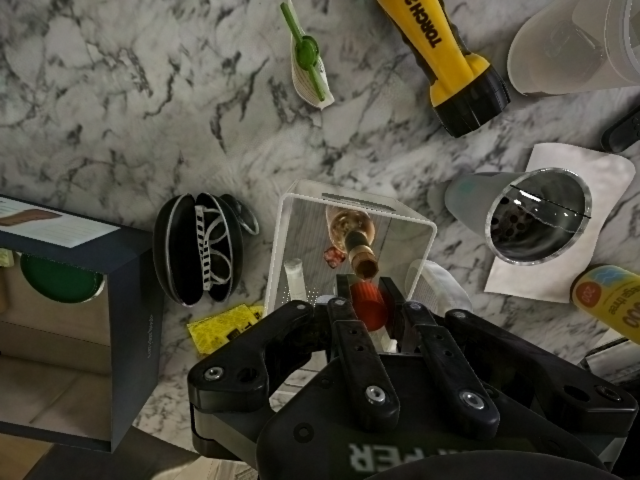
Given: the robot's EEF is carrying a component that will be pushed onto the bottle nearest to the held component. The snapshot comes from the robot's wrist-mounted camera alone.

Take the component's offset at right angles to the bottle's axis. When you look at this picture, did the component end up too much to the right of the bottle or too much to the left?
left
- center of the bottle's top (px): (366, 269)
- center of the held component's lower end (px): (362, 297)
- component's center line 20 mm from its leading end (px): (368, 317)
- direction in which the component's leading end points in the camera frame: [0.00, -0.37, 0.93]
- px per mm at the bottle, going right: 1.3
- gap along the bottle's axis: 36 mm
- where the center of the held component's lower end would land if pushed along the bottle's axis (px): (354, 270)
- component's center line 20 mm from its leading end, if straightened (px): (368, 317)
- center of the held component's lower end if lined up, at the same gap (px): (377, 296)
